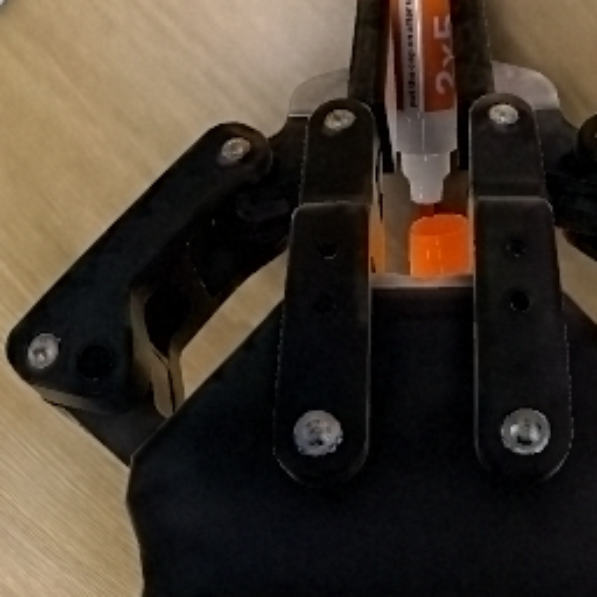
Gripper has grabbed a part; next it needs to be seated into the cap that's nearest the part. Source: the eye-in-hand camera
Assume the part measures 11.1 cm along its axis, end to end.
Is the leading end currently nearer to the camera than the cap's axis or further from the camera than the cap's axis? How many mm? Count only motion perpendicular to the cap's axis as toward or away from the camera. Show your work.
Leading end at (427, 219), cap at (439, 224)
Gap along the axis ≈ 1.7 mm
Pushed straight in, it lands at (427, 226)
Its miss has a component of 0.5 px further from the camera
Scale that way ≈ 1.54 px/mm
Offset = 0.5 / 1.54 = 0.3 mm
So: 0.3 mm further
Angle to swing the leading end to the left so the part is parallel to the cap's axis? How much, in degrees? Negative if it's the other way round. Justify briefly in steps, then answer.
Leading end at (427, 219)
50 mm back along its center line: (421, 15)
If it were straight, that would be at (397, 17)
The difference has a component of 24.2 px to the right
At about 4.36 px/mm, that's 24.2 / 4.36 = 5.6 mm
Its back end leans asin(5.6 / 50) = 6° that way, so its leading end points to the left
So: -6
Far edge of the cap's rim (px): (437, 215)
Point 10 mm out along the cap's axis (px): (434, 187)
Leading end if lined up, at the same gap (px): (438, 218)
